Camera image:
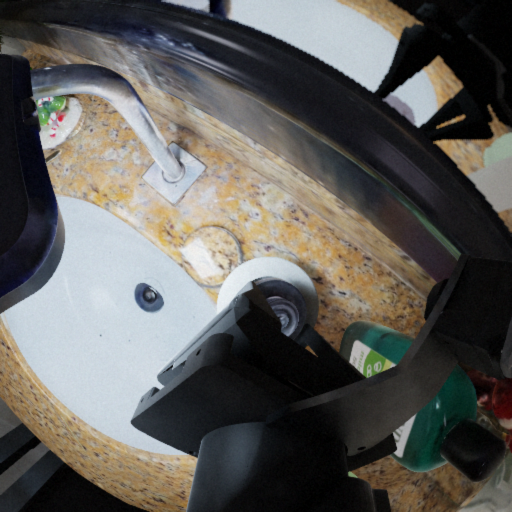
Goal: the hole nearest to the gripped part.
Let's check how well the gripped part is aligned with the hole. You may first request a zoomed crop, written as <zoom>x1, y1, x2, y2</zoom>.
<zoom>220, 270, 330, 380</zoom>
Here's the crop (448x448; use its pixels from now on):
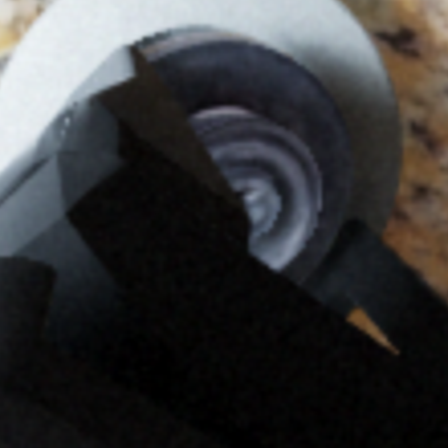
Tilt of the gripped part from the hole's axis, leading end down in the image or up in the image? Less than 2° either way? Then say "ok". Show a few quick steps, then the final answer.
Leading end at [208, 177]
10 mm back along its center line: [227, 191]
If it were straight, that would be at [214, 187]
The difference has a component of 4.4 px down in the image
At about 6.07 px/mm, that's 4.4 / 6.07 = 0.7 mm
Its back end leans asin(0.7 / 10) = 4° that way, so its leading end points up in the image
So: up
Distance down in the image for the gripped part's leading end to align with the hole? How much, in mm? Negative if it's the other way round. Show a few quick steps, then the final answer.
Leading end at [208, 177], hole at [198, 157]
Gap along the axis ≈ 23.0 mm
Pushed straight in, it lands at [197, 155]
Its miss has a component of 1.2 px up in the image
Scale that way ≈ 5.14 px/mm
Offset = 1.2 / 5.14 = 0.2 mm
So: 0.2
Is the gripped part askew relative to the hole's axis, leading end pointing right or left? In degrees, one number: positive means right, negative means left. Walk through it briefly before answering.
Leading end at [208, 177]
10 mm back along its center line: [227, 191]
If it were straight, that would be at [214, 187]
The difference has a component of 13.9 px right
At about 6.2 px/mm, that's 13.9 / 6.2 = 2.2 mm
Its back end leans asin(2.2 / 10) = 13° that way, so its leading end points left
So: -13
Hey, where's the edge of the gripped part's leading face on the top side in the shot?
[212, 31]
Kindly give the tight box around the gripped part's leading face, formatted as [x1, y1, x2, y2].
[64, 32, 341, 313]
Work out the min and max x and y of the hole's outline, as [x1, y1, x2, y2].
[67, 26, 327, 283]
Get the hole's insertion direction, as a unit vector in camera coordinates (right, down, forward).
[-0.03, 0.04, 1.00]
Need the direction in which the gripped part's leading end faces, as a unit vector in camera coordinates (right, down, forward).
[-0.26, -0.03, 0.97]
